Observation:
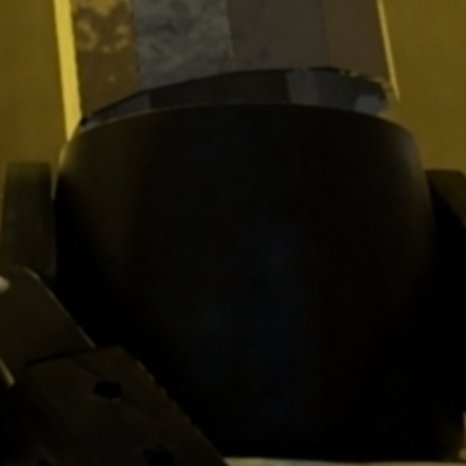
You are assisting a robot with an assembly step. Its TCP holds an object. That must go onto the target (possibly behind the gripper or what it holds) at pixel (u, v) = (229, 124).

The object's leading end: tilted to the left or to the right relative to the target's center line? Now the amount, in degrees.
6° right

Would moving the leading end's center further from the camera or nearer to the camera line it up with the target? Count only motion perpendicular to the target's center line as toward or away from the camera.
further

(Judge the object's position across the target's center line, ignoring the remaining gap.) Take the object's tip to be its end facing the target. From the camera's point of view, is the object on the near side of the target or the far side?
The near side.
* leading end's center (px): (233, 150)
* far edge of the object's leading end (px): (238, 188)
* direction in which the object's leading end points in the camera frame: [0.02, -0.97, 0.23]
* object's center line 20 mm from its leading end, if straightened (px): (250, 284)
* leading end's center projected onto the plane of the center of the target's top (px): (228, 113)
